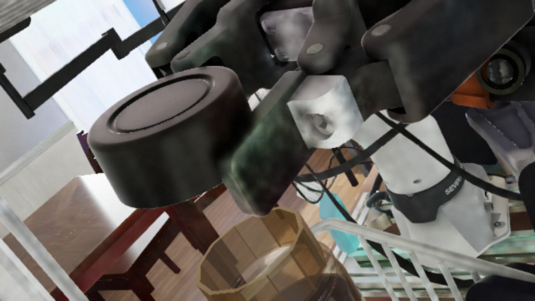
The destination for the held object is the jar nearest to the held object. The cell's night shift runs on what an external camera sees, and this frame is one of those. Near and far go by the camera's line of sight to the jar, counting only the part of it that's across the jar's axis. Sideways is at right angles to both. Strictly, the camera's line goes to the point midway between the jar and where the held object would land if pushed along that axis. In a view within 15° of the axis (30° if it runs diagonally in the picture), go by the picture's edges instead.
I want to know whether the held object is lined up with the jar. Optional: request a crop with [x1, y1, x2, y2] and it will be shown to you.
[60, 11, 350, 301]
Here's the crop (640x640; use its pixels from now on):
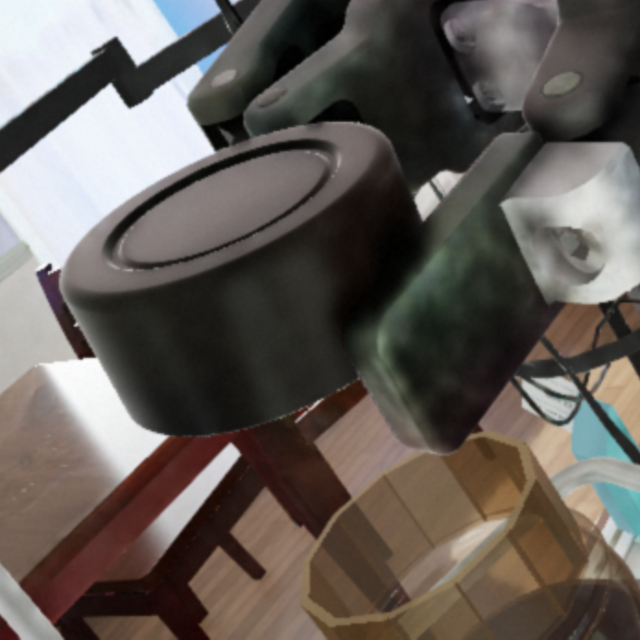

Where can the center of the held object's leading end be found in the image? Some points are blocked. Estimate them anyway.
(283, 330)

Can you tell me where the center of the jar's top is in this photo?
(415, 521)

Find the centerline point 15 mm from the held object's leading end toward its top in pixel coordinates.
(236, 232)

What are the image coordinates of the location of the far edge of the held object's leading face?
(249, 275)

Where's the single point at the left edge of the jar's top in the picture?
(301, 602)

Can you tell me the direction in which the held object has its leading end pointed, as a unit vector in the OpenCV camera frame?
[0.33, 0.83, 0.46]

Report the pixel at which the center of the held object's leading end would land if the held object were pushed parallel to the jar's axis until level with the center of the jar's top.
(415, 521)

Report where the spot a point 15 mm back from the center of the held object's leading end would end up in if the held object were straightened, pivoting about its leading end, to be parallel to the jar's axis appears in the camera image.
(219, 237)

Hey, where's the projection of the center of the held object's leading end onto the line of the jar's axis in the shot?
(283, 330)

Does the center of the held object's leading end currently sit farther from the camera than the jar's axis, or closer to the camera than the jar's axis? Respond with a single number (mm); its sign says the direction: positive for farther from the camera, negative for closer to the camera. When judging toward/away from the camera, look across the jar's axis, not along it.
0

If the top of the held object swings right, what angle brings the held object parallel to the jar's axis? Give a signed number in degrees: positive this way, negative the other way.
-8

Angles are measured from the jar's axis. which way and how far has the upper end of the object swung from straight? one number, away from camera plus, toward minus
-7°

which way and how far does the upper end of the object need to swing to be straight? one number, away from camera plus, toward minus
+7°

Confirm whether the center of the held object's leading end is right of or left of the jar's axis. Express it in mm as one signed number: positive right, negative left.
0
